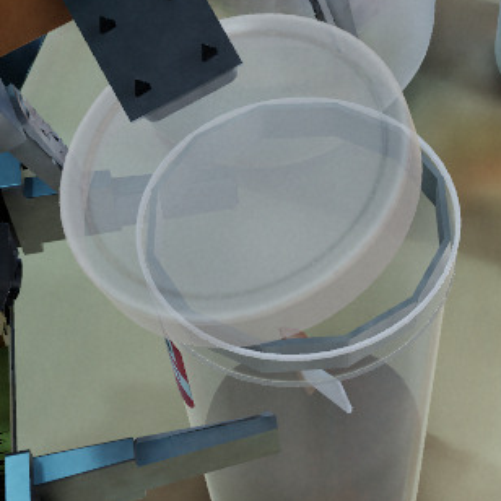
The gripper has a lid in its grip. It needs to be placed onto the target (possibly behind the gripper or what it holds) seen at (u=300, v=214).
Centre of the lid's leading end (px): [252, 185]
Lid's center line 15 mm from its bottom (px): [236, 158]
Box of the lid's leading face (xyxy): [84, 46, 421, 347]
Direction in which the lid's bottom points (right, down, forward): [0.11, 0.54, 0.84]
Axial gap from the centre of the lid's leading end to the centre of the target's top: 17.6 mm
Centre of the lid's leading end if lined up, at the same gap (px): [298, 178]
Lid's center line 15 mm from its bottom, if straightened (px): [248, 152]
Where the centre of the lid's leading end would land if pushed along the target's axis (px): [256, 221]

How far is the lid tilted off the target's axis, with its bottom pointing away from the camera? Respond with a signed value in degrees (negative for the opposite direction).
5

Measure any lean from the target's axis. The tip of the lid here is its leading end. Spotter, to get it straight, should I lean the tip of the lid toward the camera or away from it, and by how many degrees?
Toward the camera, 5°

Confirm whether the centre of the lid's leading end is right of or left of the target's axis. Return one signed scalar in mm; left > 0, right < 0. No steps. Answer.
13.0

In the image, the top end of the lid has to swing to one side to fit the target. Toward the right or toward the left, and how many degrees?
Toward the right, 13°

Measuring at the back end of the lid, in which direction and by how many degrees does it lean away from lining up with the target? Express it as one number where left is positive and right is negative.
+13°
